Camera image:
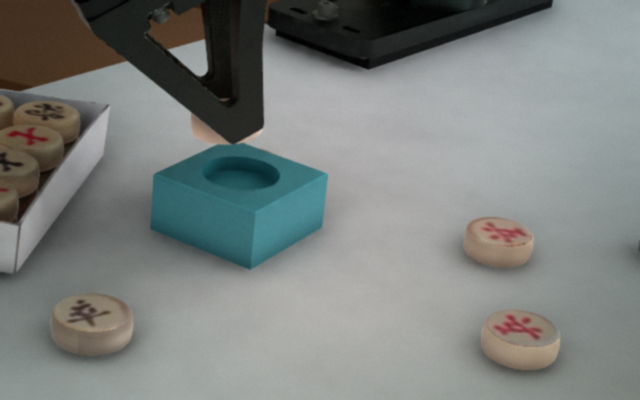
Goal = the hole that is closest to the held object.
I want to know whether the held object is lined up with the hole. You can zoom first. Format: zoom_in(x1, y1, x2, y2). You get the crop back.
zoom_in(120, 40, 330, 250)
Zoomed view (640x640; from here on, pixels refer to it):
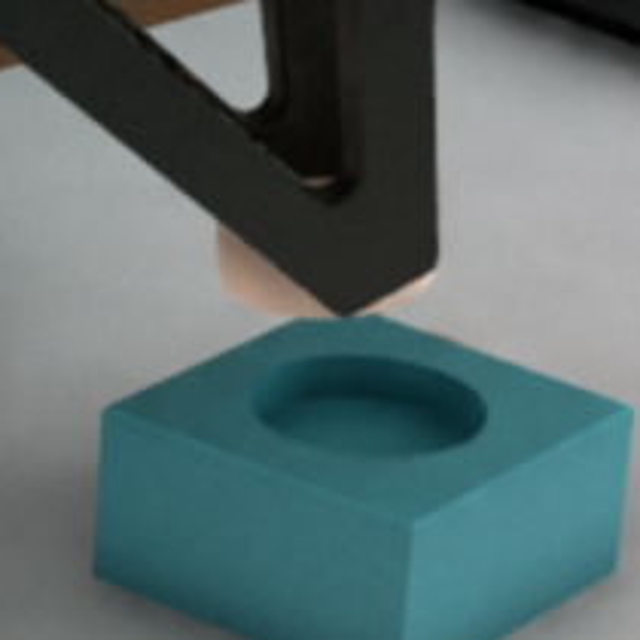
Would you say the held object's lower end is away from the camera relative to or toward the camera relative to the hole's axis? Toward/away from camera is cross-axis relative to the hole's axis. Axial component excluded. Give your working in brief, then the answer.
Lower end at [327, 285], hole at [367, 404]
Gap along the axis ≈ 16.5 mm
Pushed straight in, it lands at [317, 407]
Its miss has a component of 7.5 px toward the camera
Scale that way ≈ 3.32 px/mm
Offset = 7.5 / 3.32 = 2.3 mm
=> Toward
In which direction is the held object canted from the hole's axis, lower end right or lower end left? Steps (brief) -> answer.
Lower end at [327, 285]
10 mm back along its center line: [324, 208]
If it were straight, that would be at [333, 209]
The difference has a component of 9.2 px left
At about 8.25 px/mm, that's 9.2 / 8.25 = 1.1 mm
Its top leans asin(1.1 / 10) = 6° that way, so its lower end points right
=> Right
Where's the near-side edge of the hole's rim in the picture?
[364, 455]
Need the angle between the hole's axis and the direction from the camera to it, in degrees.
66°
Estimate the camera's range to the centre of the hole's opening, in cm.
55.9 cm
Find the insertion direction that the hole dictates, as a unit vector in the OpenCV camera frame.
[-0.10, 0.90, 0.42]
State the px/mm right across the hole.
8.0
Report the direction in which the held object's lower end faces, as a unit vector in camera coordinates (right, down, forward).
[0.01, 0.92, 0.39]
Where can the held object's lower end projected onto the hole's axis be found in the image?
[378, 282]
